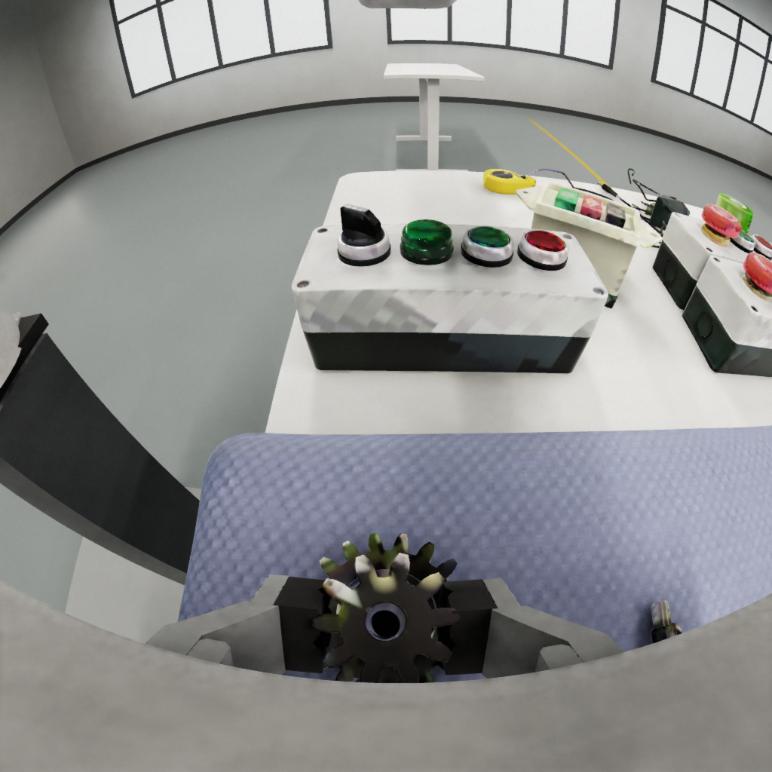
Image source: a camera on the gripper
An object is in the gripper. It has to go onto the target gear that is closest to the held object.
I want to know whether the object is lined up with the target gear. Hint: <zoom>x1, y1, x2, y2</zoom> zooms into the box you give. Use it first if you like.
<zoom>300, 520, 490, 710</zoom>
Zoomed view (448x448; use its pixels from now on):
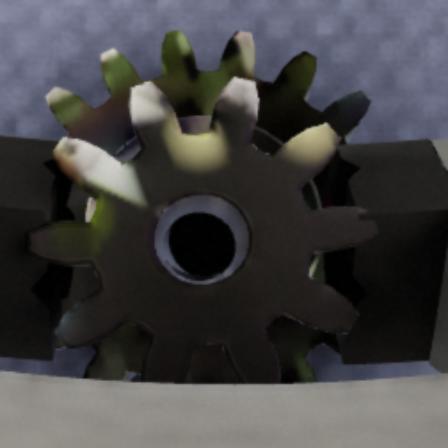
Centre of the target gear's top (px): (202, 225)
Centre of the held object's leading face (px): (199, 246)
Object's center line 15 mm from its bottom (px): (200, 242)
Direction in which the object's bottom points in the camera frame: [-0.01, 0.60, 0.80]
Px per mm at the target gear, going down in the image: 8.3
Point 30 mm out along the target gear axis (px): (186, 198)
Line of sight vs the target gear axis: 5 degrees

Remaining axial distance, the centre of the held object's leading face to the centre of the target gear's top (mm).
Hard to tell from nearly end-on: probably 0 to 8 mm. A look from the side would help.
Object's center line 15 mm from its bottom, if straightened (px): (191, 238)
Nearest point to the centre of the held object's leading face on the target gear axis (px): (201, 223)
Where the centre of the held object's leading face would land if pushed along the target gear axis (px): (200, 248)

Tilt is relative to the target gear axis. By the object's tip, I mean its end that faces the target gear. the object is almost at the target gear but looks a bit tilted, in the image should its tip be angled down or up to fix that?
its tip should be angled down.

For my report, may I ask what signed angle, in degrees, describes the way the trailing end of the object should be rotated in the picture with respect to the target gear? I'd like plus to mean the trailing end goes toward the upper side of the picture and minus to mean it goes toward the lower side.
+2°

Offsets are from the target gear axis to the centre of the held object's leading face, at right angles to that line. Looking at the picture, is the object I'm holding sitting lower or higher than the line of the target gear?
lower

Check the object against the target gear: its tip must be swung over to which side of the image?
Right

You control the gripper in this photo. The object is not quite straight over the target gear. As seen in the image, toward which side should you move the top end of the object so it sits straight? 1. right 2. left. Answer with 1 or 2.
2
